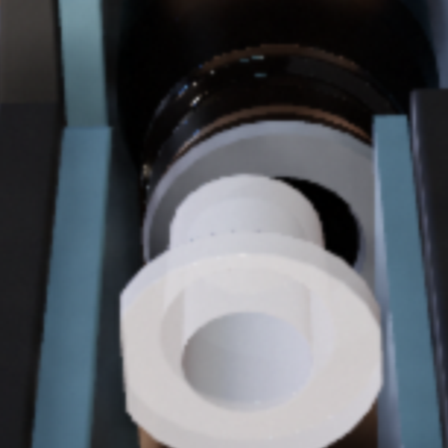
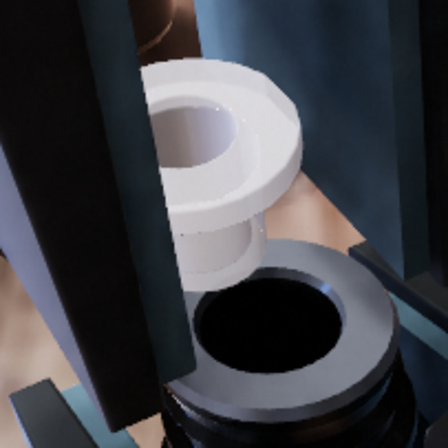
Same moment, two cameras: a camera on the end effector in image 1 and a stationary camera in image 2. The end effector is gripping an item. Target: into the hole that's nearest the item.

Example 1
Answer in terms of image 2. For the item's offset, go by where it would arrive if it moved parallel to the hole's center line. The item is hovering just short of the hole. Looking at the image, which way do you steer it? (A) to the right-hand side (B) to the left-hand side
A

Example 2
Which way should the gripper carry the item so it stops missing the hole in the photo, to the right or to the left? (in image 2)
It should carry it to the right.

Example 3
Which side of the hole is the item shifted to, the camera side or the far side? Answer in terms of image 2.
The far side, 3.6 mm.

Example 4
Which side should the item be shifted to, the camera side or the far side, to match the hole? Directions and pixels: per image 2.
The camera side, 3.6 mm.

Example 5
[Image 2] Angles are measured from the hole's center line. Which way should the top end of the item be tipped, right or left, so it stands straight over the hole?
It should be tipped left.

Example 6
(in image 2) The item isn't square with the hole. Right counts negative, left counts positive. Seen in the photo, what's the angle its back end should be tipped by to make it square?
1.8°

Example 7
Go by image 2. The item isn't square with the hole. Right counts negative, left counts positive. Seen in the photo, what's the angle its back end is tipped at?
-1.8°

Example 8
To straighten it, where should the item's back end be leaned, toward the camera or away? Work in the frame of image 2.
It should be leaned away from the camera.

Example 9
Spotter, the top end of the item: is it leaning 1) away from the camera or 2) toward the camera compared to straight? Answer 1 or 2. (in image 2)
2
